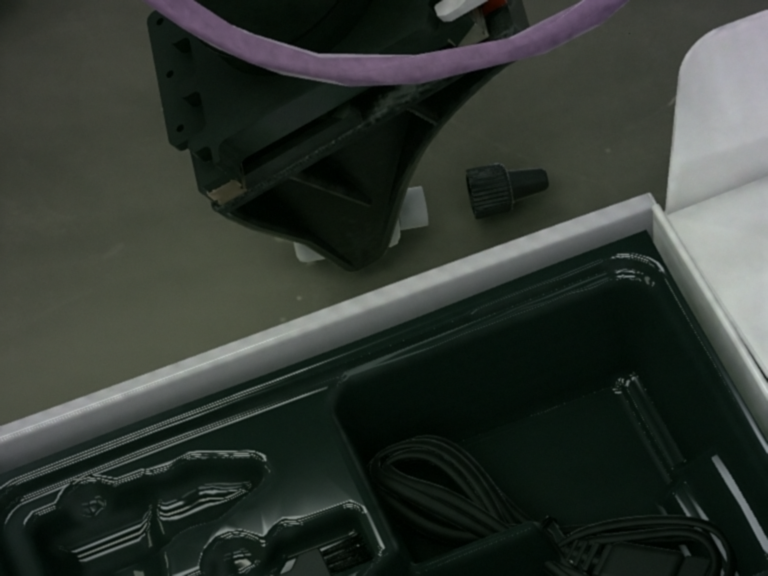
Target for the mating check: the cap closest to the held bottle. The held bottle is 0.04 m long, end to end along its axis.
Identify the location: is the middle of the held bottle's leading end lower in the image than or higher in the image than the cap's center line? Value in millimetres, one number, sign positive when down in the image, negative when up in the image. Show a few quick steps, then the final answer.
Leading end at [424, 205], cap at [470, 194]
Gap along the axis ≈ 14.8 mm
Pushed straight in, it lands at [472, 195]
Its miss has a component of 1.7 px down in the image
Scale that way ≈ 3.33 px/mm
Offset = 1.7 / 3.33 = 0.5 mm
=> 0.5
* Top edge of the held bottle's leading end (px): [421, 186]
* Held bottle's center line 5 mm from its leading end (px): [407, 208]
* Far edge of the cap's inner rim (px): [468, 195]
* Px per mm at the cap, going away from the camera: 0.3
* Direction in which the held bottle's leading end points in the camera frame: [0.98, -0.17, 0.07]
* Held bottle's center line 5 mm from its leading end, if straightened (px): [408, 209]
